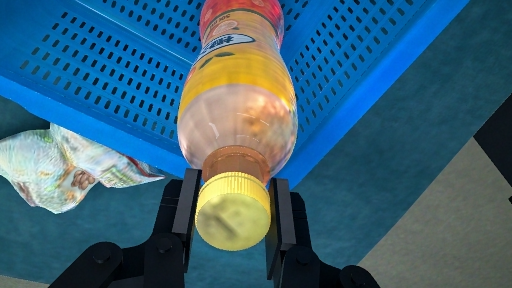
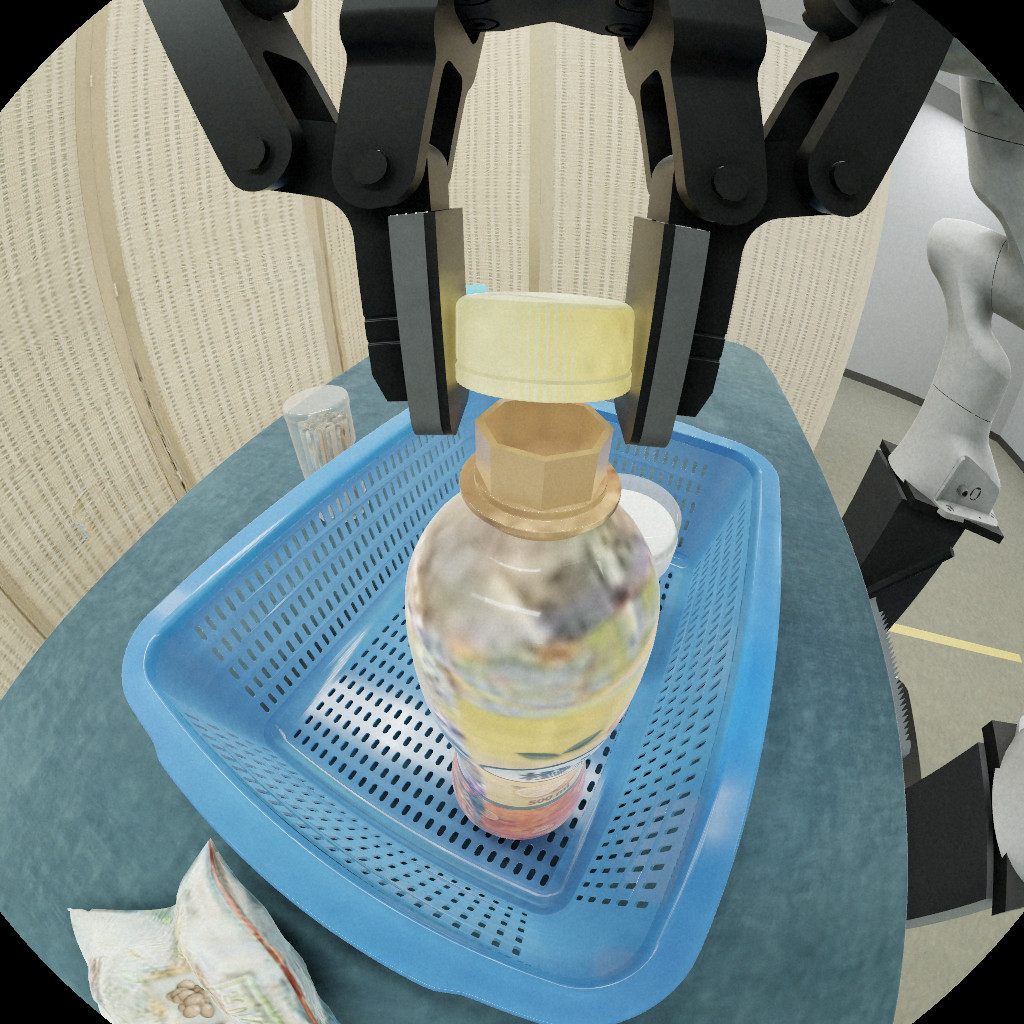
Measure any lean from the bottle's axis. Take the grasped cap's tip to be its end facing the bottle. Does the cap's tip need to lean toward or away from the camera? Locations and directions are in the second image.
It needs to lean away from the camera.
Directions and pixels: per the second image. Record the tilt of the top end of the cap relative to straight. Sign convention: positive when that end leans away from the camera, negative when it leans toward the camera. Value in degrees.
9°
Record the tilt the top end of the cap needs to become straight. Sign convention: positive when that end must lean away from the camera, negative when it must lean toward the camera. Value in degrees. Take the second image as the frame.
-9°
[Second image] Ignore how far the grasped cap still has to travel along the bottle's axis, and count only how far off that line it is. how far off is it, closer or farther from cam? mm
farther, 2 mm
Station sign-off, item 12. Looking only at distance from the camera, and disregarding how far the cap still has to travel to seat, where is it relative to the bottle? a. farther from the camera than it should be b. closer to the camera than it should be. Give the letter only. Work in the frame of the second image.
a
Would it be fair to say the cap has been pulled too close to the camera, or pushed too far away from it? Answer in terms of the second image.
pushed
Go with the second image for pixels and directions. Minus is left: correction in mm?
1 mm
